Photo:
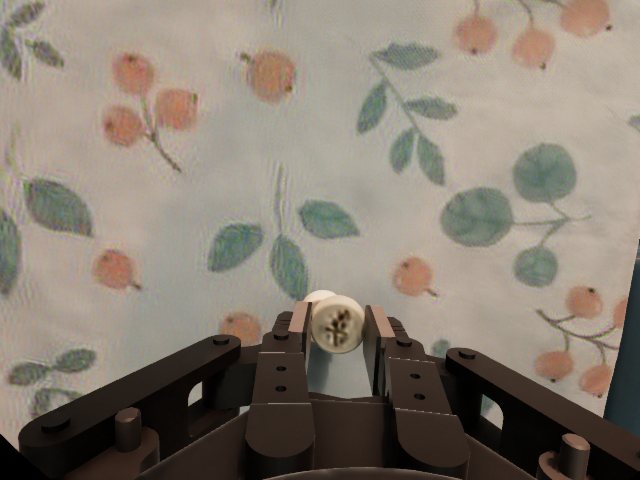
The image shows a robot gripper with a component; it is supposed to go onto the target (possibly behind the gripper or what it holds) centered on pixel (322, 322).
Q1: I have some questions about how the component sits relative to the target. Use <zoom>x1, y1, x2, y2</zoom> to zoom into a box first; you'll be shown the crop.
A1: <zoom>270, 210, 420, 360</zoom>
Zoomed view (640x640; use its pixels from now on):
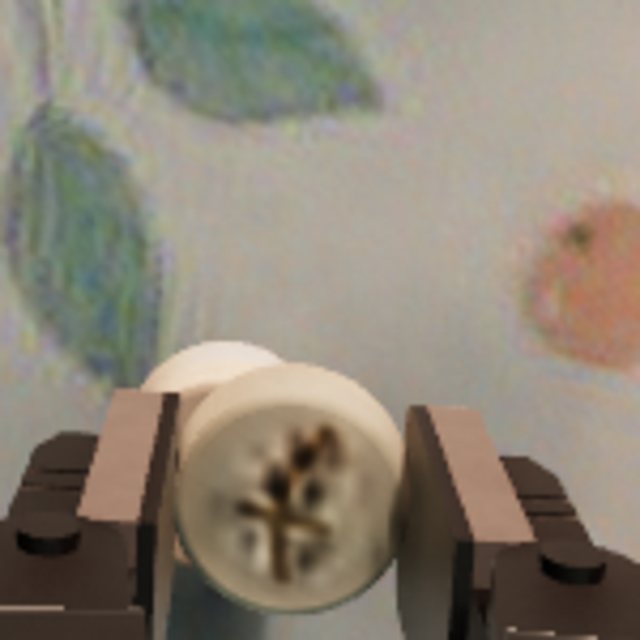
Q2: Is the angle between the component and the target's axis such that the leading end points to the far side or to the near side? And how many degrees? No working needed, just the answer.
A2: 3 degrees to the near side
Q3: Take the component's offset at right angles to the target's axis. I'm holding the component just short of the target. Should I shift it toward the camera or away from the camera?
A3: I should shift it away from the camera.
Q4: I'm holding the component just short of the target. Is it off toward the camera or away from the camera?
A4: It's off toward the camera.
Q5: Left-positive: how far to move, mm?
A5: 7.1 mm
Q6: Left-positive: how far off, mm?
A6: -7.1 mm
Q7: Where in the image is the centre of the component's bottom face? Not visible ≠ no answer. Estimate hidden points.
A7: [289, 469]
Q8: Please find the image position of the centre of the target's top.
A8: [223, 481]
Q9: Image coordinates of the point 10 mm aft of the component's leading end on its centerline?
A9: [290, 507]
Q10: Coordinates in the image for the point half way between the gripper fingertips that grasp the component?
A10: [290, 515]
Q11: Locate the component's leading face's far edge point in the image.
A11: [280, 576]
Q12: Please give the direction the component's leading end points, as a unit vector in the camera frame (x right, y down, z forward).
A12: [0.04, -0.17, 0.98]
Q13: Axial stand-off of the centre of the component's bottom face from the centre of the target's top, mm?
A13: 14.3 mm
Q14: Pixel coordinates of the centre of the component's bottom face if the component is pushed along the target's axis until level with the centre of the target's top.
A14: [290, 427]
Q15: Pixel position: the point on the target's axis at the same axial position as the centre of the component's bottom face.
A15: [217, 526]
